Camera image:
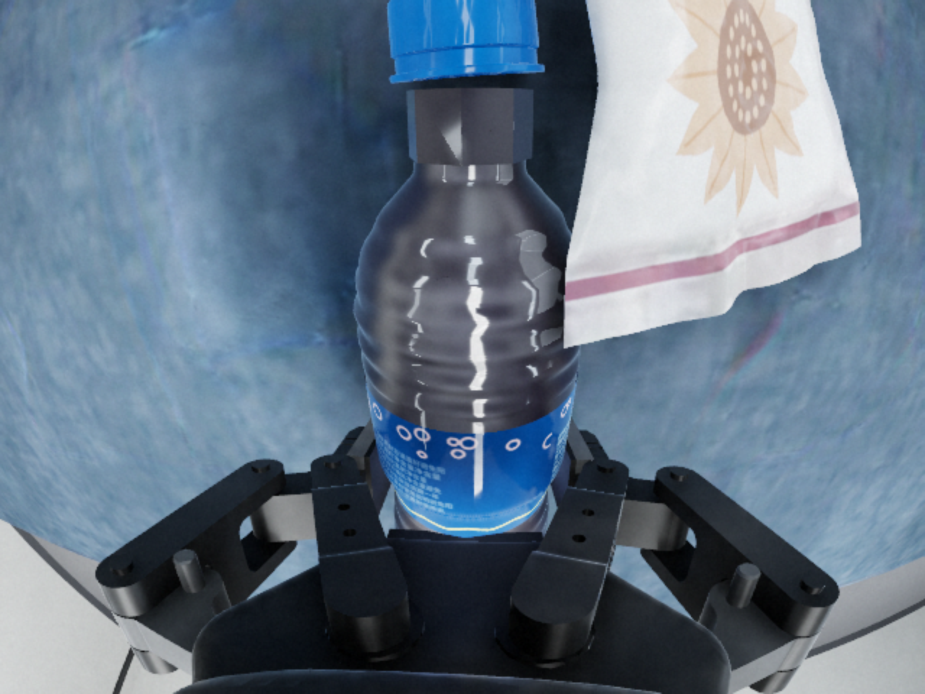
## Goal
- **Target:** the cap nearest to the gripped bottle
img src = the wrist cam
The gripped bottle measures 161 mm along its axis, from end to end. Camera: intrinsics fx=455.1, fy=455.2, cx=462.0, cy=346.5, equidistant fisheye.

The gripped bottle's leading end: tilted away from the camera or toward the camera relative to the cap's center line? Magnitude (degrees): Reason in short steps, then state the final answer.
Leading end at [469, 88]
50 mm back along its center line: [470, 303]
If it were straight, that would be at [484, 300]
The difference has a component of 2.1 px toward the camera
At about 1.91 px/mm, that's 2.1 / 1.91 = 1.1 mm
Its rear end leans asin(1.1 / 50) = 1° that way, so its leading end points away from the camera
So: Away, 1 degree
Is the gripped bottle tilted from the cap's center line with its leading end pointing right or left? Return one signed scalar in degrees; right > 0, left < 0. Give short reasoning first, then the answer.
Leading end at [469, 88]
50 mm back along its center line: [470, 303]
If it were straight, that would be at [484, 300]
The difference has a component of 14.2 px left
At about 4.12 px/mm, that's 14.2 / 4.12 = 3.4 mm
Its rear end leans asin(3.4 / 50) = 4° that way, so its leading end points right
So: 4
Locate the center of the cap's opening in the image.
[467, 75]
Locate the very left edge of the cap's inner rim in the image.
[408, 81]
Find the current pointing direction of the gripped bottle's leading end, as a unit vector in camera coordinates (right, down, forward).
[-0.01, -0.85, -0.53]
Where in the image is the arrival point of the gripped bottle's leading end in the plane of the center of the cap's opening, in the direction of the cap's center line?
[467, 74]
